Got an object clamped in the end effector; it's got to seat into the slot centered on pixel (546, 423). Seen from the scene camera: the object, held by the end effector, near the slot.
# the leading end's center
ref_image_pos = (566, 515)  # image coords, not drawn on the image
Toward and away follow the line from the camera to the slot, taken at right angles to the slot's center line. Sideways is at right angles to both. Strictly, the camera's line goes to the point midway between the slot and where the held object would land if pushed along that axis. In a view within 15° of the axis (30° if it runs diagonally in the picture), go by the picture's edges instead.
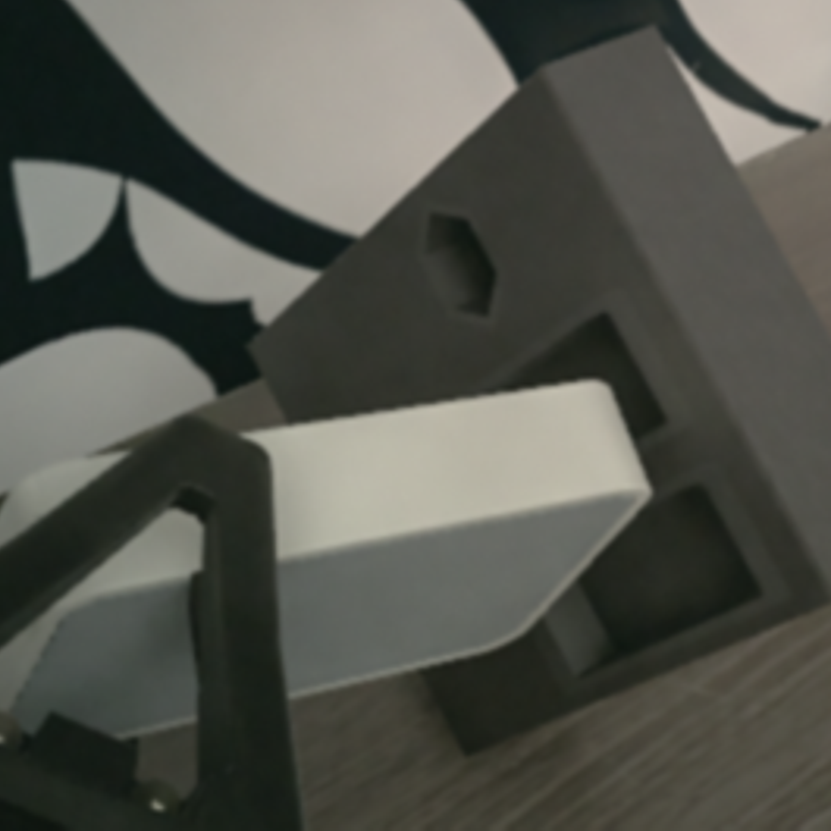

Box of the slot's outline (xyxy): [439, 306, 668, 526]
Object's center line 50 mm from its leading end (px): (310, 567)
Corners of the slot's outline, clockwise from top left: (439, 425), (605, 306), (668, 421), (494, 526)
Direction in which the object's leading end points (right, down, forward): [0.78, -0.06, 0.62]
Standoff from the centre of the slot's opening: 6 mm
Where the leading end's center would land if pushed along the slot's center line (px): (592, 501)
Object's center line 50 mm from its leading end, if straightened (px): (339, 643)
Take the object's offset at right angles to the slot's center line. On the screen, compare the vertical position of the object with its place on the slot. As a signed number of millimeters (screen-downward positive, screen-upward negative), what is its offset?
+17 mm
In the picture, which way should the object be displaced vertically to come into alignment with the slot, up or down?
Up
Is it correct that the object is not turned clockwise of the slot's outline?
Yes
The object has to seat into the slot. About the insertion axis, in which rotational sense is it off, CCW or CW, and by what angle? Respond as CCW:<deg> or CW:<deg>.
CCW:11
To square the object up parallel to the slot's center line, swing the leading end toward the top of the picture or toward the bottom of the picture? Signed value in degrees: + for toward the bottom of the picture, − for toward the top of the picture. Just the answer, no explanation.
-16
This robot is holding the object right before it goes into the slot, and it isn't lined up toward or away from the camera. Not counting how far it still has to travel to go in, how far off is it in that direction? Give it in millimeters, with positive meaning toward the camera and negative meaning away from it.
+2 mm
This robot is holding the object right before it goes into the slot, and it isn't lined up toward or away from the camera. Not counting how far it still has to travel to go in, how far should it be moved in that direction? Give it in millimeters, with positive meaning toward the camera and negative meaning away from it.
-2 mm
